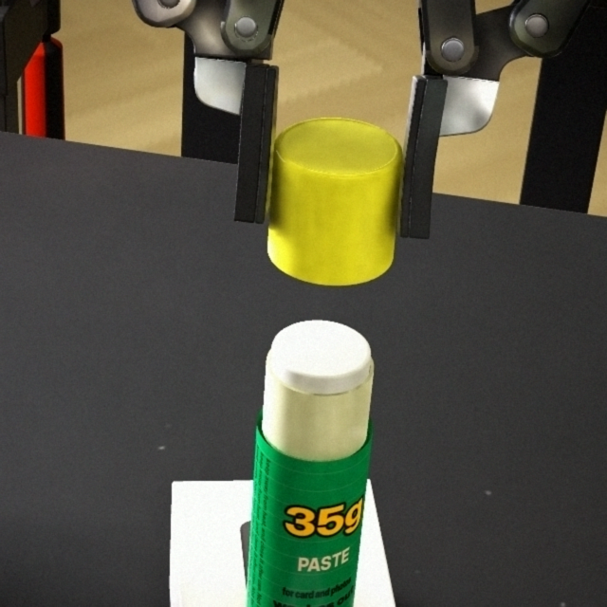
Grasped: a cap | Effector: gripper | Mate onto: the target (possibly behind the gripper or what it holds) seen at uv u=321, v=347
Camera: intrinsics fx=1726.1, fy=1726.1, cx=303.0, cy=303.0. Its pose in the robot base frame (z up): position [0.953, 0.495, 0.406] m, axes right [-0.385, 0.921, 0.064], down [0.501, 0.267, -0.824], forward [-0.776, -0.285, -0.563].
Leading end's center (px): (330, 252)
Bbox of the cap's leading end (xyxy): [267, 220, 393, 286]
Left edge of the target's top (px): (271, 342)
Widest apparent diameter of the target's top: 101 px
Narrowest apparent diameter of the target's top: 58 px
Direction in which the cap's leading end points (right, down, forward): [-0.06, 0.84, 0.54]
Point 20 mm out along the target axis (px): (327, 280)
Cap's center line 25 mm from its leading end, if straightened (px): (338, 162)
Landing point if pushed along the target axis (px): (322, 343)

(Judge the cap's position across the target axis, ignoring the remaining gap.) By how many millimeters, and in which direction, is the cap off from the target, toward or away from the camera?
1.7 mm away from the camera

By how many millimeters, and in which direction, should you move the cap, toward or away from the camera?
1.7 mm toward the camera

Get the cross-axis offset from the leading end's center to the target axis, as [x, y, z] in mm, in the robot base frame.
[1.7, 0.5, 0.0]

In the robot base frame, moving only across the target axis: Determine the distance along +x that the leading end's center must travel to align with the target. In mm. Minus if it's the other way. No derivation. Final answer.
1.7

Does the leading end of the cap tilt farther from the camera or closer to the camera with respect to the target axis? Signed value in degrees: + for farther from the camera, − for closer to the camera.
-1.4

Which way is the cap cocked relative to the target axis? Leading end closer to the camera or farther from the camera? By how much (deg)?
Closer, 1.4 degrees

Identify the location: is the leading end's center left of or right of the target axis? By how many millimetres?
Right, 0.1 mm

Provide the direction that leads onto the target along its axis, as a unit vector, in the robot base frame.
[0.00, 0.00, -1.00]
